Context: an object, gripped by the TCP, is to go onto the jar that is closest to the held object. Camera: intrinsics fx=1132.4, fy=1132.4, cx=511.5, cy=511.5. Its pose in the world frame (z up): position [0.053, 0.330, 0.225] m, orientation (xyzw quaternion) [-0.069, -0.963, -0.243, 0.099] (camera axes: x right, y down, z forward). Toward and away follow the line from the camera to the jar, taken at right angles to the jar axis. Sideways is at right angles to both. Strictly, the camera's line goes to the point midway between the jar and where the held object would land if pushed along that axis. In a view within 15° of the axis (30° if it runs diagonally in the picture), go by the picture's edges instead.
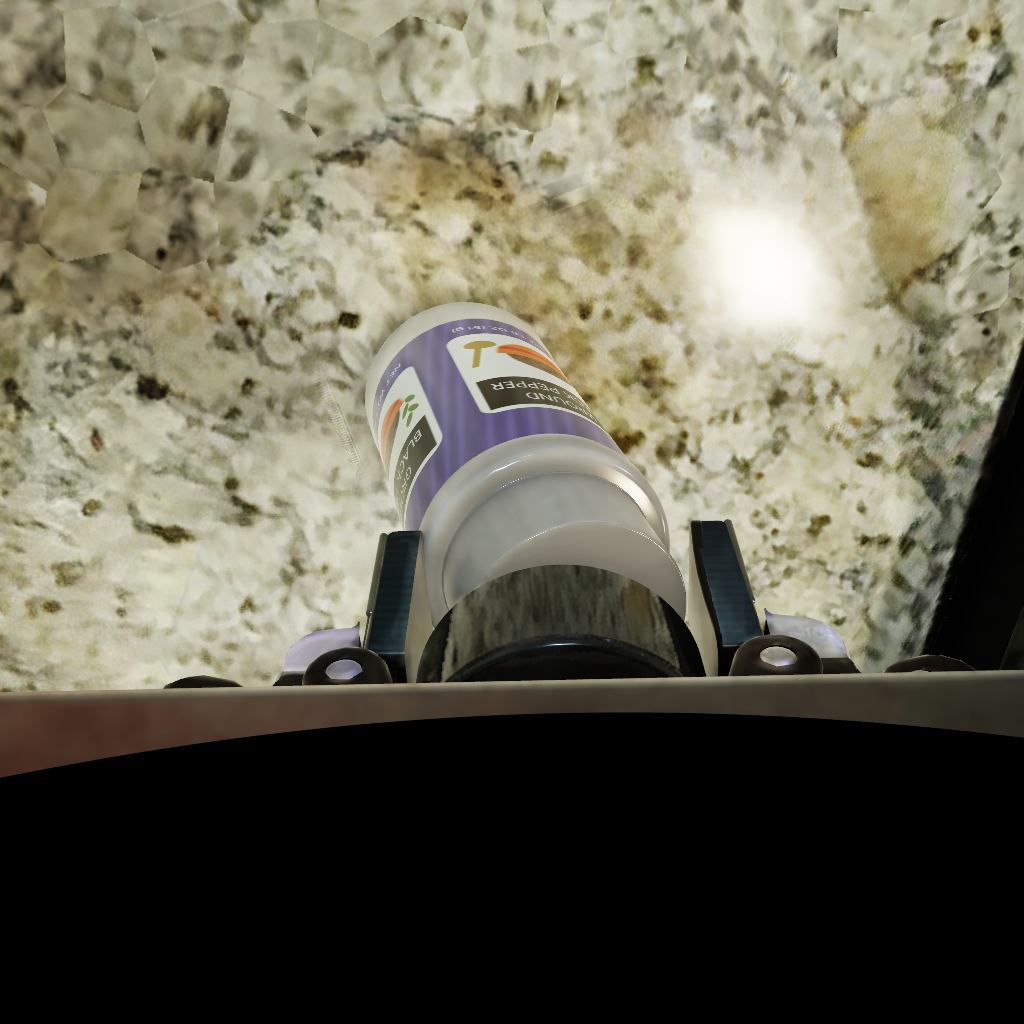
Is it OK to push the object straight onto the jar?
Not yet. Swing the object's rear end 11 degrees right and 8 degrees farther from the camera, pivoting on its leading end. Shift the object 7.1 mm right. Then slide it straight on.
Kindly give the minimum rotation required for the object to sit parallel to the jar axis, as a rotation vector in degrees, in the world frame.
[-5, -13, 0]
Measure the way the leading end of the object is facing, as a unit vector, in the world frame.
[-0.22, 0.08, -0.97]
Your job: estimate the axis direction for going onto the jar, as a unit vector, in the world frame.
[0.00, 0.00, -1.00]
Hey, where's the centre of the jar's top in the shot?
[577, 624]
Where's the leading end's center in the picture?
[560, 692]
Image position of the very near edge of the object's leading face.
[507, 573]
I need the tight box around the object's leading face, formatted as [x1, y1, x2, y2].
[416, 563, 704, 808]
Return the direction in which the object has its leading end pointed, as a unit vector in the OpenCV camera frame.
[0.00, -0.41, 0.91]
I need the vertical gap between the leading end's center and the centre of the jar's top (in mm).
14.3 mm
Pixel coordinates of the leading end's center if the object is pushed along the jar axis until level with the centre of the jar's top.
[537, 641]
